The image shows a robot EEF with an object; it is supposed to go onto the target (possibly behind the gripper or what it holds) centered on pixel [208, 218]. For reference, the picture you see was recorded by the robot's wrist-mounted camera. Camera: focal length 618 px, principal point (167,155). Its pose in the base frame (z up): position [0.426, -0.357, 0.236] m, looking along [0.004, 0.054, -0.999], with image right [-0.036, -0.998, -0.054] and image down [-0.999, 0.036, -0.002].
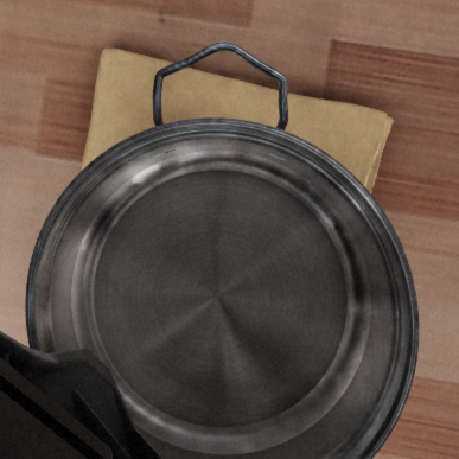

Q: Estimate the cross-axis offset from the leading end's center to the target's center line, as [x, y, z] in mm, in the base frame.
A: [18.8, 1.4, 0.0]

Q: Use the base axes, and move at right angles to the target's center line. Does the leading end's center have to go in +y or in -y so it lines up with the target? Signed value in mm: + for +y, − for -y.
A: 1.4

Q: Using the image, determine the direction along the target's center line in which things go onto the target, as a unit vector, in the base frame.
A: [0.00, 0.00, -1.00]

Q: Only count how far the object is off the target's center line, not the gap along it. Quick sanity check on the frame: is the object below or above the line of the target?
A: Below

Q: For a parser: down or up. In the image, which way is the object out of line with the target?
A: down

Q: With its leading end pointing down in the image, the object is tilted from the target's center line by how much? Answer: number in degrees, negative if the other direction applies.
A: 6

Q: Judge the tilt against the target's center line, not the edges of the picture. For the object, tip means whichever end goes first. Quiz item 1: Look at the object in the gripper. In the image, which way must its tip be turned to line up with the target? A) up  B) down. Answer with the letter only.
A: A

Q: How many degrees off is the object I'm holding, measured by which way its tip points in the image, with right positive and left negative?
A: 3°

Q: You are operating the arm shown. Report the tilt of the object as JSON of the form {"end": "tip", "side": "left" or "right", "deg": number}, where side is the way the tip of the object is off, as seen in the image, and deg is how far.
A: {"end": "tip", "side": "right", "deg": 3}

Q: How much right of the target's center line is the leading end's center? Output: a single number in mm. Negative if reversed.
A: 2.0

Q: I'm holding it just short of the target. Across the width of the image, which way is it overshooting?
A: To the right.

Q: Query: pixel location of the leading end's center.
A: (217,294)

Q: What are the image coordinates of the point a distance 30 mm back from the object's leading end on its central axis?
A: (215,308)

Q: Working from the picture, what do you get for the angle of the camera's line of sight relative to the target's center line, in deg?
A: 6°

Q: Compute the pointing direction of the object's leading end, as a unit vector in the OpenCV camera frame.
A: [0.10, 0.10, 0.99]

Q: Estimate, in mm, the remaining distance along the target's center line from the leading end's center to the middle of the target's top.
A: Can't tell exactly from nearly end-on: roughly 26 to 50 mm. A side view would help.

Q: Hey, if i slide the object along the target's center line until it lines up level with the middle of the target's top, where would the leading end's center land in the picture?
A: (214,270)
